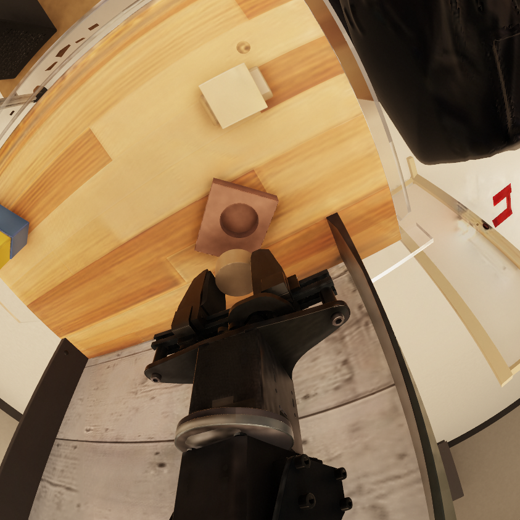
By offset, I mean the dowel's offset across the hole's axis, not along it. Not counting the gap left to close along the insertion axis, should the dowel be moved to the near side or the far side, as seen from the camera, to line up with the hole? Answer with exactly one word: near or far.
near

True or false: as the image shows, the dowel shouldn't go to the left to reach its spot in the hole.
True

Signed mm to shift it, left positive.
-1.6 mm
